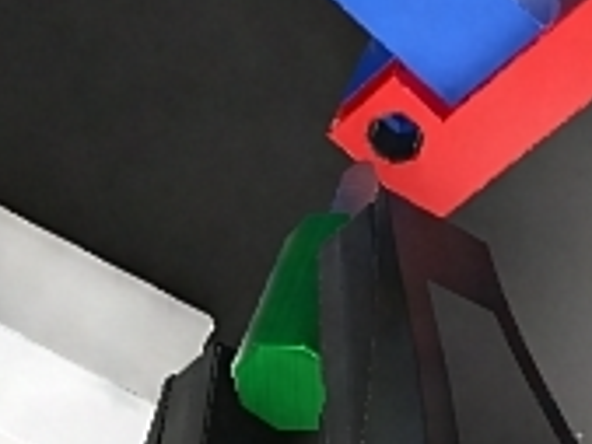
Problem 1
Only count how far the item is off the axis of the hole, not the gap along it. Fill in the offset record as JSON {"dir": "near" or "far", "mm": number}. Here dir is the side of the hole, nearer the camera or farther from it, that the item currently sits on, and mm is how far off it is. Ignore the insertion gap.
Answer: {"dir": "far", "mm": 4.9}
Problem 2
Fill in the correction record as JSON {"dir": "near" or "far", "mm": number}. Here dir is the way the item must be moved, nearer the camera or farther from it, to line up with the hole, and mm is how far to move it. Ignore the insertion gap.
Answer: {"dir": "near", "mm": 4.9}
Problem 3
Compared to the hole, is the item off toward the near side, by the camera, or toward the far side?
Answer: Toward the far side, 4.9 mm.
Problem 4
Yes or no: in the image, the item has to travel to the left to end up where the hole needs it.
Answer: No
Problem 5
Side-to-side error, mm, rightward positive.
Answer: -2.8 mm
